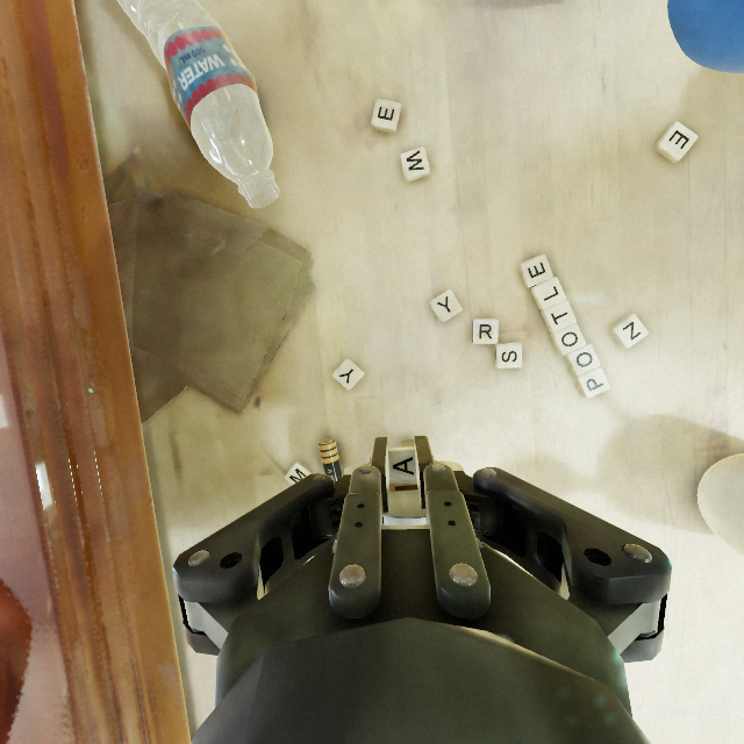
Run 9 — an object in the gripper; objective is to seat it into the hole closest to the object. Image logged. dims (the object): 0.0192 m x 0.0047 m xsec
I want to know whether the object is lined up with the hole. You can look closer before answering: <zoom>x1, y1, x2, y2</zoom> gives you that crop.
<zoom>330, 400, 450, 520</zoom>
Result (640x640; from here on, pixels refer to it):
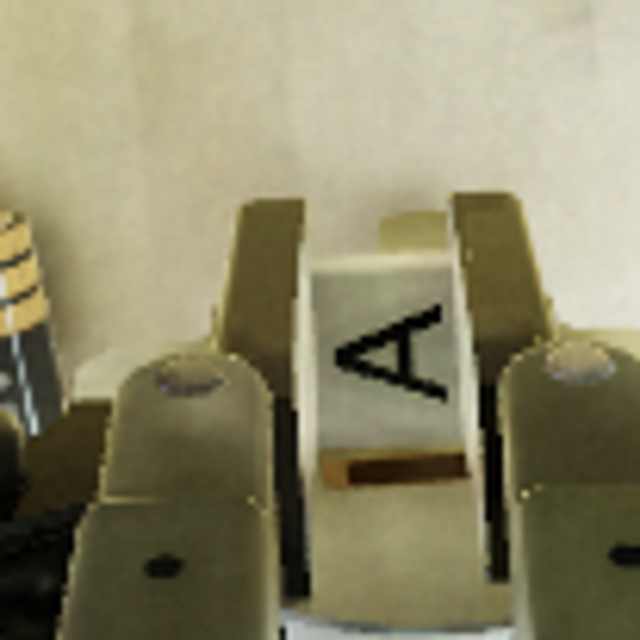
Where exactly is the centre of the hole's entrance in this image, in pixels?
(444, 467)
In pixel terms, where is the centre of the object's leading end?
(389, 440)
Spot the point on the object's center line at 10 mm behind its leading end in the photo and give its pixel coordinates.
(384, 346)
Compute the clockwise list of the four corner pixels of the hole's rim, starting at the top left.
(346, 461), (540, 448), (545, 472), (346, 486)
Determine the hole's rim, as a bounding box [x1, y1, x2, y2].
[346, 448, 545, 486]
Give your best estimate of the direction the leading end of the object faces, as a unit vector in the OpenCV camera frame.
[0.06, 0.99, 0.10]
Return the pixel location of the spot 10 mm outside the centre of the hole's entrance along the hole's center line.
(434, 373)
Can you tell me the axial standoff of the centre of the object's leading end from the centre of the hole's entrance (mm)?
3
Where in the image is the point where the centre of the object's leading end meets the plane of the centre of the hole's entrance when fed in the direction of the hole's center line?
(393, 472)
